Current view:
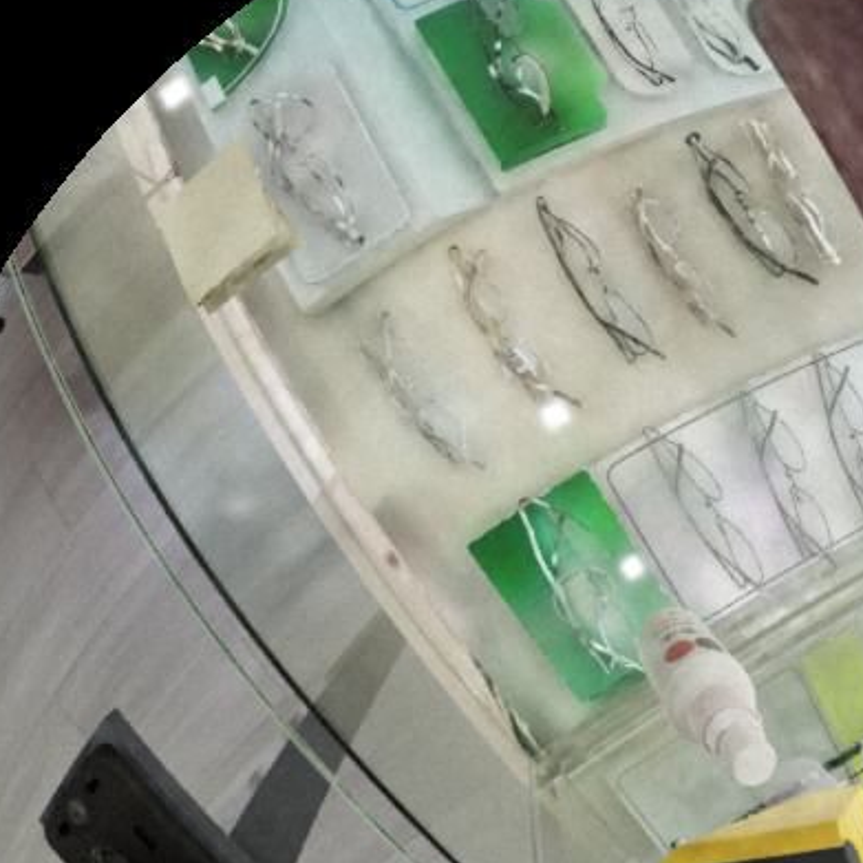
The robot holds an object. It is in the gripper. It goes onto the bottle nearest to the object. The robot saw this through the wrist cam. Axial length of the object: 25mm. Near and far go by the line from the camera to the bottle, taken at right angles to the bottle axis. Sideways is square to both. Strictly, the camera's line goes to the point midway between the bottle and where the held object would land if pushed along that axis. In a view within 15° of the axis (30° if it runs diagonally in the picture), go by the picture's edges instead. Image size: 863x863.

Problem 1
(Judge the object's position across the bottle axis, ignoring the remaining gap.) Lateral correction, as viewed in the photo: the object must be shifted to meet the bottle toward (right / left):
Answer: Left
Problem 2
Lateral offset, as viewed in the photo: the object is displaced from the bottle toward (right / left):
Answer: Right
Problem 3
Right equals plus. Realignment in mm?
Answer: -4.7 mm
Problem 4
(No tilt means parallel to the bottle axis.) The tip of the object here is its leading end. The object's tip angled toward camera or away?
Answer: toward
